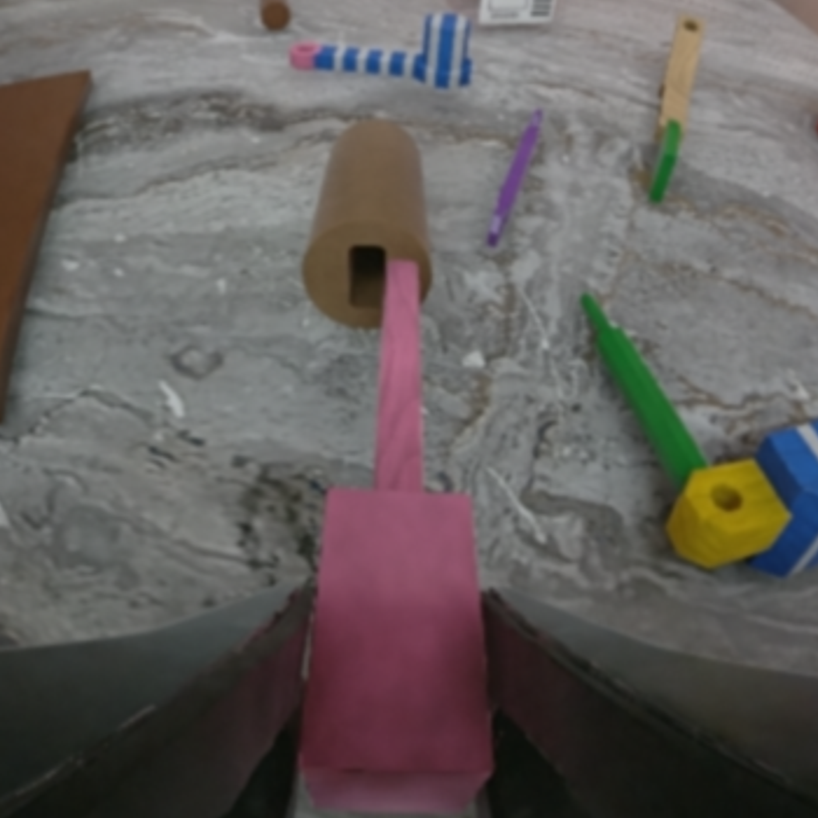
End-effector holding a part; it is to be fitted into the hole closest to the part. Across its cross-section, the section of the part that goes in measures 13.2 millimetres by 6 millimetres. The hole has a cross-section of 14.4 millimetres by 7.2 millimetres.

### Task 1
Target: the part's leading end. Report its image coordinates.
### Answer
(401, 280)
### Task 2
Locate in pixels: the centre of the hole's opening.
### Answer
(366, 277)
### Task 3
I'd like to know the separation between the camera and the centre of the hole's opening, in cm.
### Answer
12.5 cm
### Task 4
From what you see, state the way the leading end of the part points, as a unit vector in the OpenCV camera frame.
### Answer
[-0.02, -0.51, 0.86]
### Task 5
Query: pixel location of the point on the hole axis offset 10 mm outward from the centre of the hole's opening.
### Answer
(365, 307)
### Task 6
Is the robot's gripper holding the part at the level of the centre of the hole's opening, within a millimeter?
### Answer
Yes
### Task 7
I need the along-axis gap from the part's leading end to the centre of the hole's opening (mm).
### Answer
0.3 mm
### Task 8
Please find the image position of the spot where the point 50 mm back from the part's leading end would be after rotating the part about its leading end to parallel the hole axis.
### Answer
(406, 481)
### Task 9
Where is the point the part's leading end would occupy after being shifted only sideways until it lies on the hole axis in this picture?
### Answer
(366, 278)
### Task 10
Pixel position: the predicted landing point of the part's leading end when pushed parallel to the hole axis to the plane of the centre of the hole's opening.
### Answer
(401, 279)
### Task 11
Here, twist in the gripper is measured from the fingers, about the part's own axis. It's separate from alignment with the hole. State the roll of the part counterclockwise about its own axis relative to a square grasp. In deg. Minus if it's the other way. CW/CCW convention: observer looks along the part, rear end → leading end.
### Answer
0
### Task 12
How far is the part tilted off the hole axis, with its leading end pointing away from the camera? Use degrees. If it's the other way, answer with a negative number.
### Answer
+1
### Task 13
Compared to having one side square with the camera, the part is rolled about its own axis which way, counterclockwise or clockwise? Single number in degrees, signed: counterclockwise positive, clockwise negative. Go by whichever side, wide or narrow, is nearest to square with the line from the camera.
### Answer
-2
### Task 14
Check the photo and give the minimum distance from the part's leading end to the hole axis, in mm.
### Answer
6.7 mm
